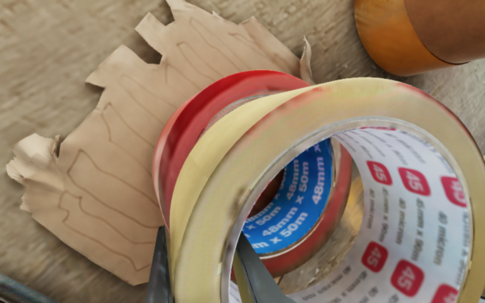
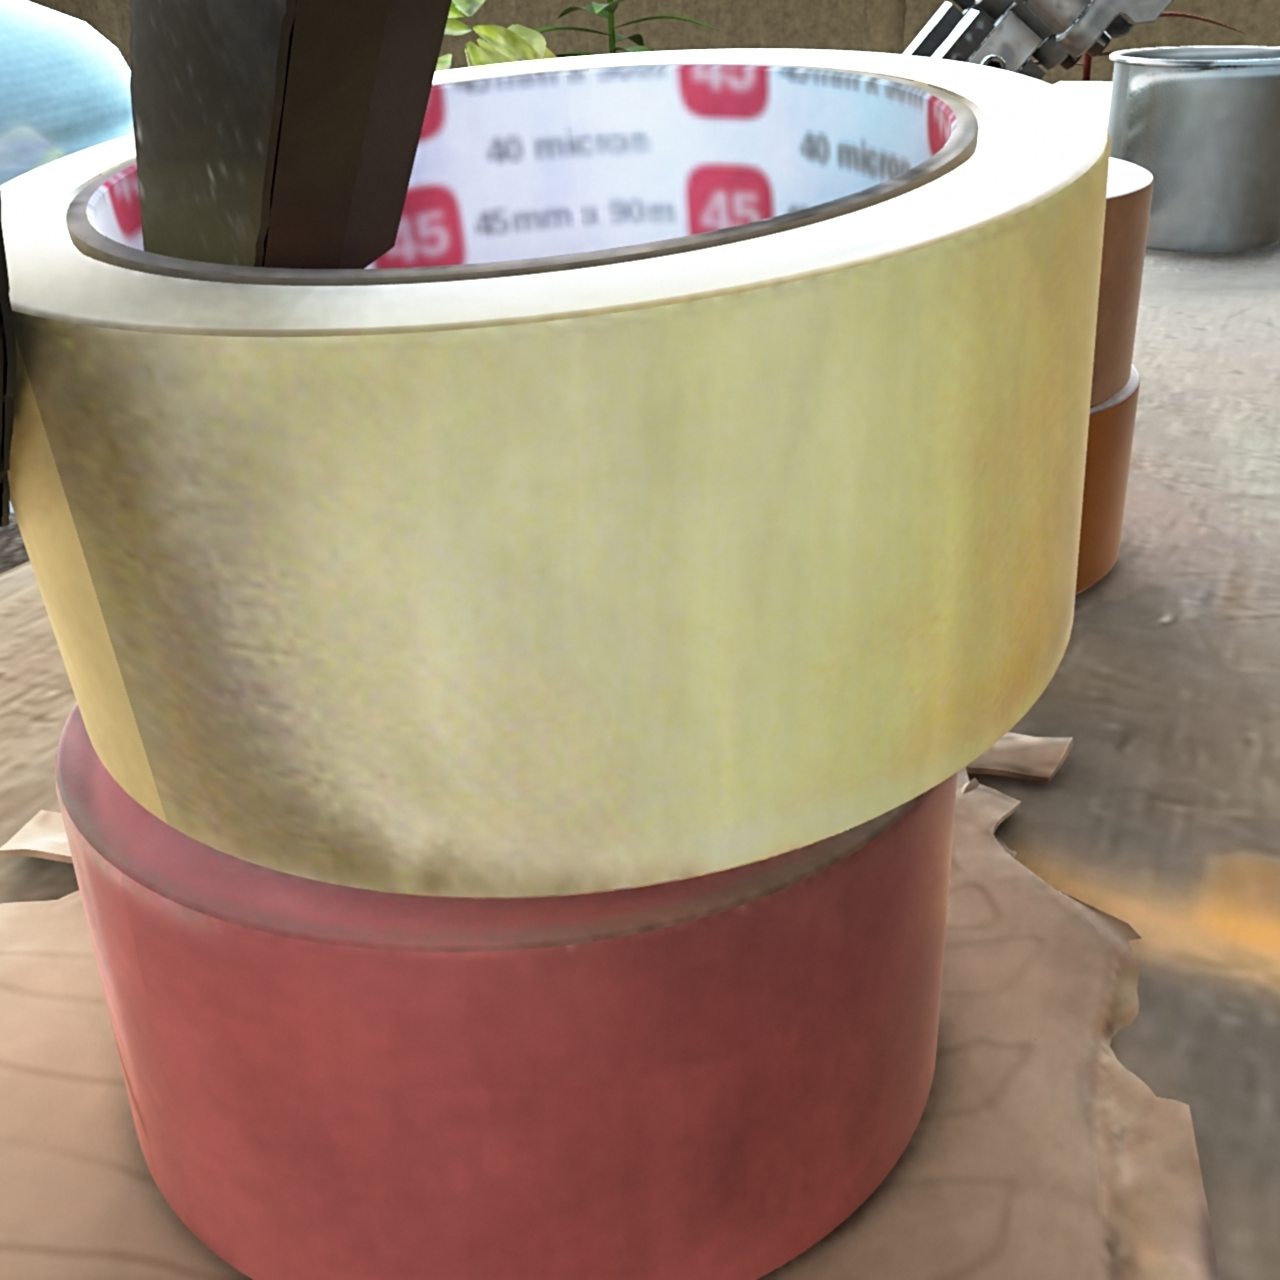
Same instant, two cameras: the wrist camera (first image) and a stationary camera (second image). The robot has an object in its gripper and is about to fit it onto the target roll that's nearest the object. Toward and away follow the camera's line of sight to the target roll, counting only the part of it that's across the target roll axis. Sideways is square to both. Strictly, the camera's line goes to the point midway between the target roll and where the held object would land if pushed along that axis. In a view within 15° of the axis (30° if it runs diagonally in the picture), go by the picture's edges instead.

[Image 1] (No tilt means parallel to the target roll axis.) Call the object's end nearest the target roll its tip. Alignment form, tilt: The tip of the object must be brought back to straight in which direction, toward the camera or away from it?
The tip must be brought back 3° toward the camera.
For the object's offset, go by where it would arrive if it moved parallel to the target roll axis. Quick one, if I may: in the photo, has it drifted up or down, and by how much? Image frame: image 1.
Down, 11 mm
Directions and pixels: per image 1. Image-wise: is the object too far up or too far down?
Too far down
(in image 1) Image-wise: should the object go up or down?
Up
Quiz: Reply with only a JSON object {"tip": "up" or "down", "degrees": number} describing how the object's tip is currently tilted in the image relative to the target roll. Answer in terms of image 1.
{"tip": "up", "degrees": 5}
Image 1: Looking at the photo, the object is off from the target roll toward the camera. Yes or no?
No
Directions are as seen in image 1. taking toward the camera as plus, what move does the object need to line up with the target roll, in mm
+8 mm
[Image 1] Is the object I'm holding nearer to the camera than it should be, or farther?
It's farther than it should be.
